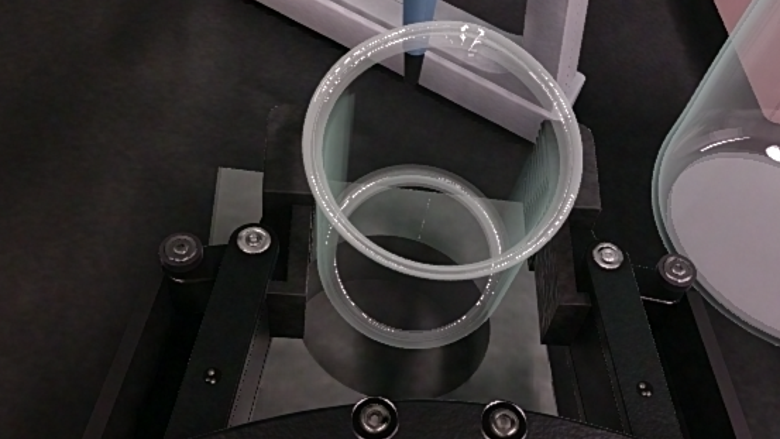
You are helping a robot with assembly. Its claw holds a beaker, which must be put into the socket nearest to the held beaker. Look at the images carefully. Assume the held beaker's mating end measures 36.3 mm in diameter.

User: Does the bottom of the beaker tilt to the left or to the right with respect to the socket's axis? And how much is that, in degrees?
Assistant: 1° right
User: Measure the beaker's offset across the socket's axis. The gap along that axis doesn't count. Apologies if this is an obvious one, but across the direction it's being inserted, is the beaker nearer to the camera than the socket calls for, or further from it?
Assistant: further
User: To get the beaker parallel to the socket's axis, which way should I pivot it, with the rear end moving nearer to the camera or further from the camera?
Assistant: Further
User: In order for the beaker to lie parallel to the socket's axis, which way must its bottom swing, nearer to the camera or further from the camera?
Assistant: Nearer
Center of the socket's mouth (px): (394,312)
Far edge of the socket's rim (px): (420,242)
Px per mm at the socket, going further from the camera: 4.3
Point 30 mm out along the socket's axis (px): (431,212)
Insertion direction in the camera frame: [-0.22, 0.60, 0.77]
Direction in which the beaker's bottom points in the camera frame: [-0.10, 0.33, 0.94]
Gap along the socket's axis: 8.2 mm
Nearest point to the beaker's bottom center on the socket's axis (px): (403,288)
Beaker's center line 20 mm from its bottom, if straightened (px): (439,187)
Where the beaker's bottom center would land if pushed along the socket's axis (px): (404,282)
